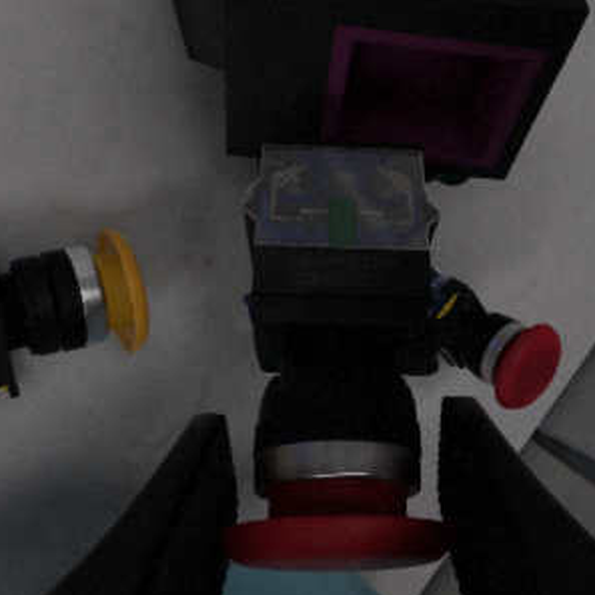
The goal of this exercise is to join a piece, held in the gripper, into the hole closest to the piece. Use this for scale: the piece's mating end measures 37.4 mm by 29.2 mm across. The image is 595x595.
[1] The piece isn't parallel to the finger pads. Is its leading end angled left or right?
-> Right
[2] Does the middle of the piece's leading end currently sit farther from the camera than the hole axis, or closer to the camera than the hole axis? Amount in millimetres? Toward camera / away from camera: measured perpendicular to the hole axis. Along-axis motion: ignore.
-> 1.3 mm farther
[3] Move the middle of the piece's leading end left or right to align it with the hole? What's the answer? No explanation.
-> Right
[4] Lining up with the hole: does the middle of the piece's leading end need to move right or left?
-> Right
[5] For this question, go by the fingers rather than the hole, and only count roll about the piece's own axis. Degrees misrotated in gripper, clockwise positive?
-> +6°
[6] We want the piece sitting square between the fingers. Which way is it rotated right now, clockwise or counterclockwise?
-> Right now it's rotated clockwise, by 6°.
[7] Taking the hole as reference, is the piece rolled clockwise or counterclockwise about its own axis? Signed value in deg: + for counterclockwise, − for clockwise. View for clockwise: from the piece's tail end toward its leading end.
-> 5
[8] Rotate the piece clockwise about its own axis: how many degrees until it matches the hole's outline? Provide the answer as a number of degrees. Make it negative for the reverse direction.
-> 5
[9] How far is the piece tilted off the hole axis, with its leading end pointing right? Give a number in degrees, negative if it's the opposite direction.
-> 2
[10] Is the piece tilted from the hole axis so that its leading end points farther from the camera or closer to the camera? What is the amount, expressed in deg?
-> 6° closer
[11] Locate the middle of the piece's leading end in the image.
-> [340, 183]
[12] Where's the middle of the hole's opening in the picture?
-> [424, 104]
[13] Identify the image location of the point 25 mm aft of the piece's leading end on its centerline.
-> [338, 284]
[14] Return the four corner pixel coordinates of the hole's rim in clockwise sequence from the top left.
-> [353, 39], [526, 60], [483, 158], [334, 144]
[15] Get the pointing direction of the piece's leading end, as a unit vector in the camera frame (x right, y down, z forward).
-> [-0.01, -0.88, 0.47]
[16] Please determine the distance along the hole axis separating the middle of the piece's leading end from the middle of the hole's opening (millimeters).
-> 21.2
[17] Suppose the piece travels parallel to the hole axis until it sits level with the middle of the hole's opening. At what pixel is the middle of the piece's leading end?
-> [338, 116]
